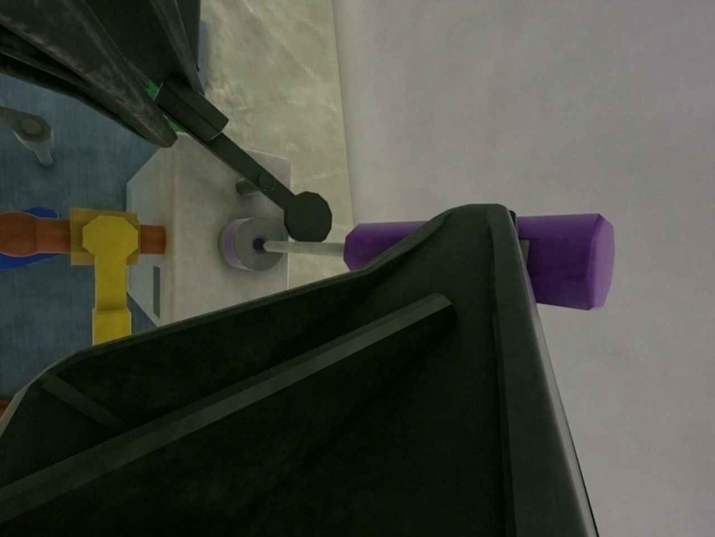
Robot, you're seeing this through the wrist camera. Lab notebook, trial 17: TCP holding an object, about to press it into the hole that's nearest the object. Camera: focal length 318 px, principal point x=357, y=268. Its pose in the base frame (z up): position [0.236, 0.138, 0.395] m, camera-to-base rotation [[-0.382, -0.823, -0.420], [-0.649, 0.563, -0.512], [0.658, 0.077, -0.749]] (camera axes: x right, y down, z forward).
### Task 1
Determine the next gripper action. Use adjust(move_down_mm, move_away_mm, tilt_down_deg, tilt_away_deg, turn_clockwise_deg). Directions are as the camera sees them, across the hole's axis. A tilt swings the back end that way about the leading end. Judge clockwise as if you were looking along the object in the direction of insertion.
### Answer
adjust(-0.5, 2.2, 0, -1, 0)
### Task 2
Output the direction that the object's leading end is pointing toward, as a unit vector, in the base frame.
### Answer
[0.01, 0.01, -1.00]
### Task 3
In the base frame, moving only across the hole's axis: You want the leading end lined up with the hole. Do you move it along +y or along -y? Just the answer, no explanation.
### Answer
-y
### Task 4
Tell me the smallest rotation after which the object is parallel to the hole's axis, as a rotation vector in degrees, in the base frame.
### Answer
[-1, 0, 0]
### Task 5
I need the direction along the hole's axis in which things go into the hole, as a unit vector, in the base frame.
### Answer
[0.00, 0.00, -1.00]
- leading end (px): x=265, y=245
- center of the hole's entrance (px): x=260, y=244
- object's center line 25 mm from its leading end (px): x=291, y=247
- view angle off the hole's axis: 24°
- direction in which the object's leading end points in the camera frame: [-0.67, -0.08, 0.74]
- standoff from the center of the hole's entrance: 10.8 mm
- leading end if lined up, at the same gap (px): x=269, y=245
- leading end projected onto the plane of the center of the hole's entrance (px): x=256, y=245
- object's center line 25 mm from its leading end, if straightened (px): x=291, y=247
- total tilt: 1°
